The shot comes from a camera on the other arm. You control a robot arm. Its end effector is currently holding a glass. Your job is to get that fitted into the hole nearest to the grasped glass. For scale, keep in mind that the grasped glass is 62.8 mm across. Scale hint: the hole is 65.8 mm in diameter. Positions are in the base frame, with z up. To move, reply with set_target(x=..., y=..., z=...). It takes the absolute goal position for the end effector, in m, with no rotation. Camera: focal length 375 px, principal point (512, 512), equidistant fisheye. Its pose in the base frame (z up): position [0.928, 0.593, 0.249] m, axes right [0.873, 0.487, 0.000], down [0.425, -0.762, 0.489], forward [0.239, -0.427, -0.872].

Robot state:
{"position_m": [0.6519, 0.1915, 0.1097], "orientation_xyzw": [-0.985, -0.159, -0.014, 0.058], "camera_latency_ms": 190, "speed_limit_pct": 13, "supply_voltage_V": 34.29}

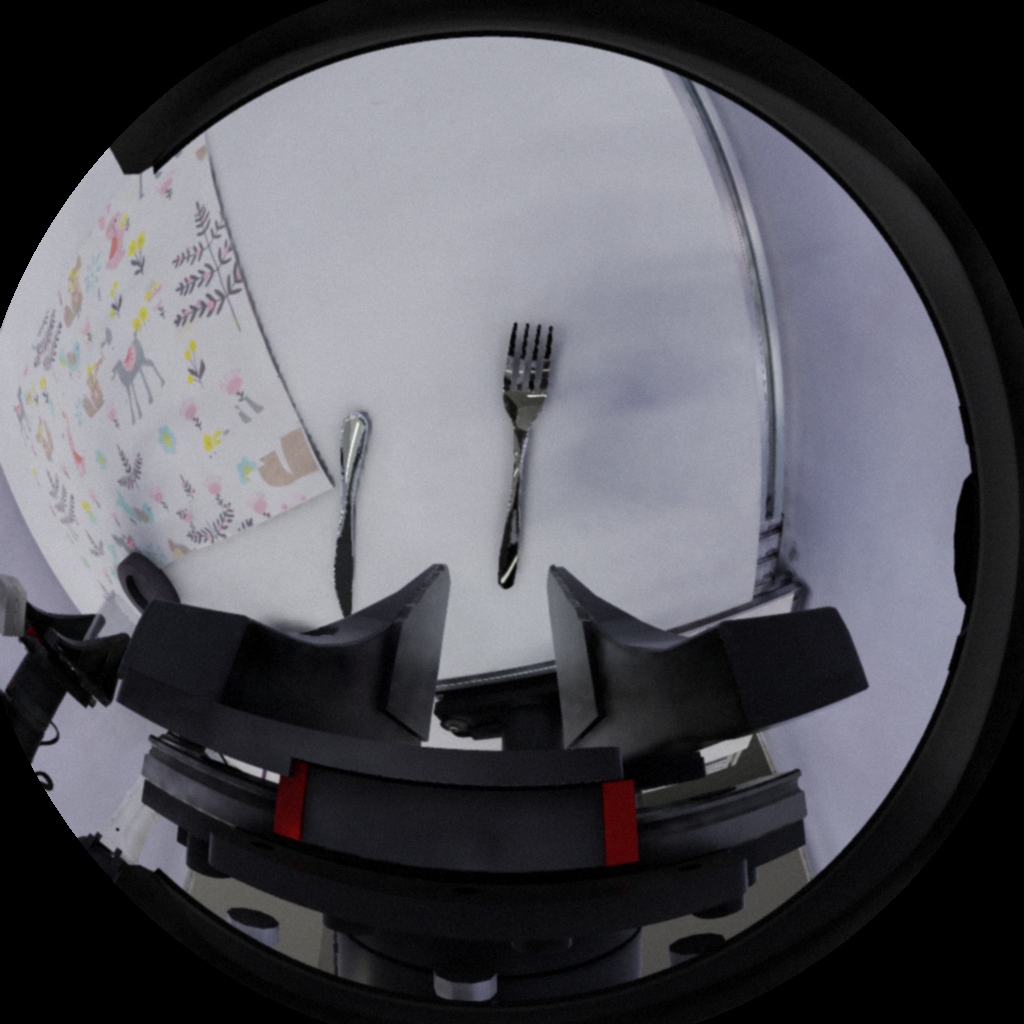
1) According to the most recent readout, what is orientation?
[-0.985, -0.159, -0.014, 0.058]
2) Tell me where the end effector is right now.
[0.6519, 0.1915, 0.1097]
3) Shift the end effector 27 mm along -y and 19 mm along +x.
set_target(x=0.6709, y=0.1645, z=0.1097)
